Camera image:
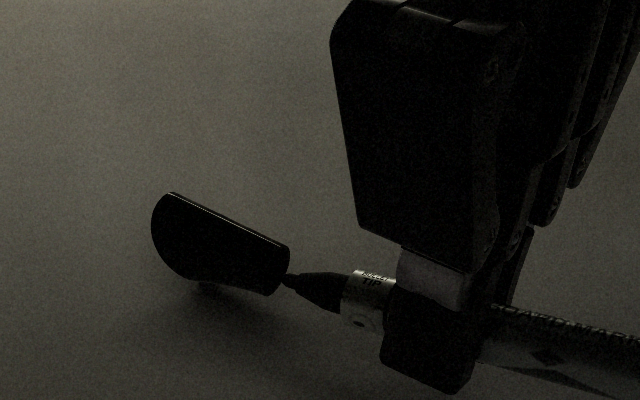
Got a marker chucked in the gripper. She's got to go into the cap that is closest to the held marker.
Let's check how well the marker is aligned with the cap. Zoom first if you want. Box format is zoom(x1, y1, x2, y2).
zoom(200, 220, 370, 390)
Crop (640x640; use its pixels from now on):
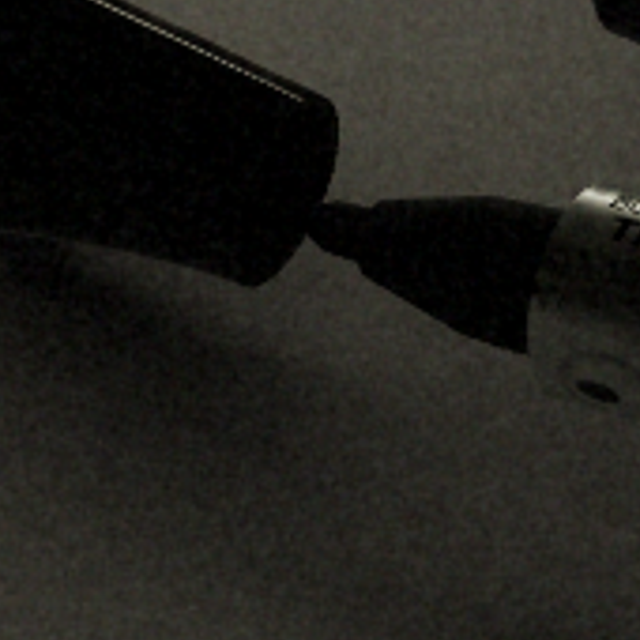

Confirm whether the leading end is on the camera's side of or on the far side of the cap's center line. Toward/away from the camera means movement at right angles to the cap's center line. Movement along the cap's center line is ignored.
camera's side

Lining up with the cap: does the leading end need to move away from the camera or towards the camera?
away

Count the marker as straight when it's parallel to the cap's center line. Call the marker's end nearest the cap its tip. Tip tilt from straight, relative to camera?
9° away from the camera.

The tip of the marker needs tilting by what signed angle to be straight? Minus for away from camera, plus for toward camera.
+9°

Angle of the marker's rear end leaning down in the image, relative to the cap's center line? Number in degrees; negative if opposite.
-8

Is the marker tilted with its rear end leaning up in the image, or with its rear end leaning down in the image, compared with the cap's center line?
up

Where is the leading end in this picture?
[301, 218]

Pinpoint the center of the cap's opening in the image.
[285, 191]

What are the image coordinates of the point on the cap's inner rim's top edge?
[321, 109]

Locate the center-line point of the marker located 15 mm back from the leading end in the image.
[476, 263]

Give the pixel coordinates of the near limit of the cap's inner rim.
[252, 177]

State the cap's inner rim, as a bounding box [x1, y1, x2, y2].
[236, 107, 332, 275]

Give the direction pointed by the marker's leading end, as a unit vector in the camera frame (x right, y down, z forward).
[-0.85, -0.18, 0.49]

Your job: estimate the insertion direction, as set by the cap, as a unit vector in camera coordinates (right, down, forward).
[-0.86, -0.34, 0.37]

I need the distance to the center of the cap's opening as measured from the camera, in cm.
27.6 cm

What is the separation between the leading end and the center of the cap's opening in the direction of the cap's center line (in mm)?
4

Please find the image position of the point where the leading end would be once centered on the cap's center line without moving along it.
[330, 211]
